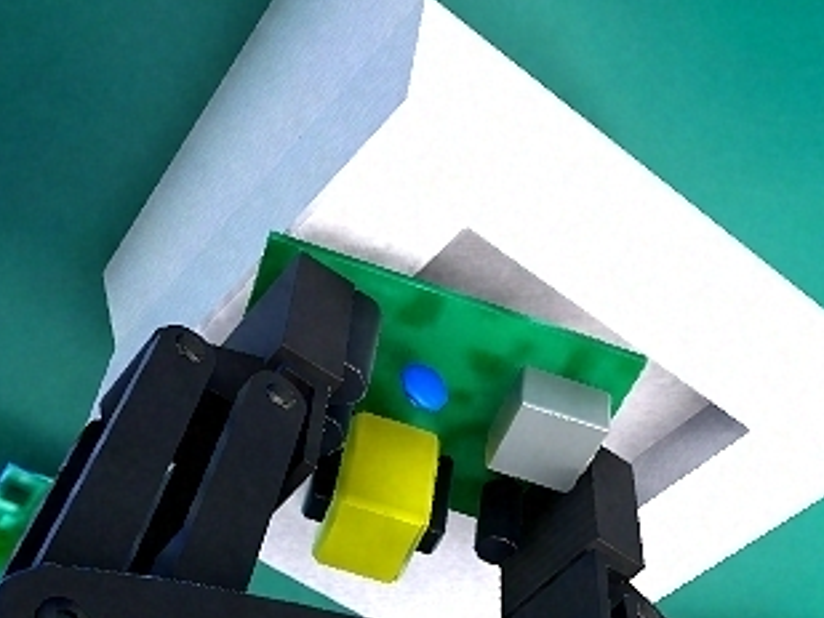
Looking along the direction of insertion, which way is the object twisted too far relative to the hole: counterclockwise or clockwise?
counterclockwise
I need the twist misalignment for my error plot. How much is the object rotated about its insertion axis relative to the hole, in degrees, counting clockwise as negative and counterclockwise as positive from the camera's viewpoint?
20°
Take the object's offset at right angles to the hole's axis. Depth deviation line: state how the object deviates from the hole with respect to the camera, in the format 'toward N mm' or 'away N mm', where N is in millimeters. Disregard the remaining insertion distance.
toward 6 mm
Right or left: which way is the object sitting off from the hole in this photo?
left
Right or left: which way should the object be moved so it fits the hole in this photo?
right
